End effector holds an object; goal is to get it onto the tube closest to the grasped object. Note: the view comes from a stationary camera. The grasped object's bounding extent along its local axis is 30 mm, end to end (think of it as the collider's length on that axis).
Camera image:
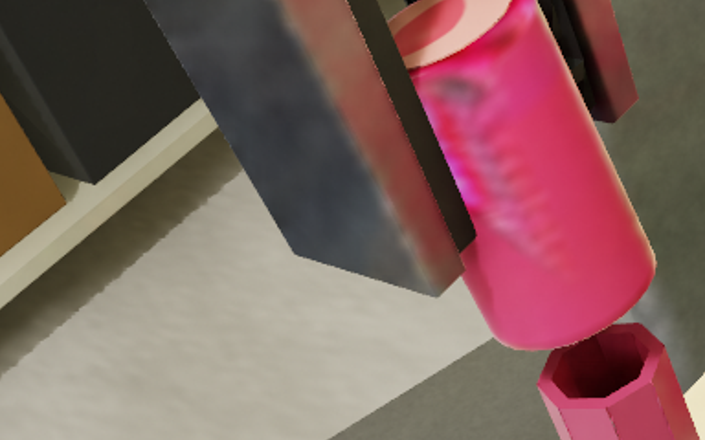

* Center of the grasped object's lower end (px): (572, 294)
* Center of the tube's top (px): (599, 365)
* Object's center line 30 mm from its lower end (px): (438, 26)
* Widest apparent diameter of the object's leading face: 180 px
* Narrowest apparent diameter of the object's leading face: 92 px
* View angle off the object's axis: 59°
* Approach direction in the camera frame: [0.35, 0.73, 0.59]
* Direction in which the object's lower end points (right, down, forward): [0.42, 0.75, 0.52]
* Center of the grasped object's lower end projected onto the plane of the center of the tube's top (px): (601, 363)
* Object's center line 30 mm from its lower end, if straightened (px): (463, 27)
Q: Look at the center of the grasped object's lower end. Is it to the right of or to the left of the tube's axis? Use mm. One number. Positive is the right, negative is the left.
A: +0.2
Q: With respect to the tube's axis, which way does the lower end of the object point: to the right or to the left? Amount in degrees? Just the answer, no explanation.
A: Right, 4°
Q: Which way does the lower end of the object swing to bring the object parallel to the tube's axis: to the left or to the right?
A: Left
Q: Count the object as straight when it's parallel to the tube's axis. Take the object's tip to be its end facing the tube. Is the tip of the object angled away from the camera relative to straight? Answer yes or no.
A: no
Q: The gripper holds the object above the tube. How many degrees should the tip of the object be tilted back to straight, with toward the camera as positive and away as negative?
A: -5°
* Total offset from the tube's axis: 0.3 mm
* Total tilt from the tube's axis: 6°
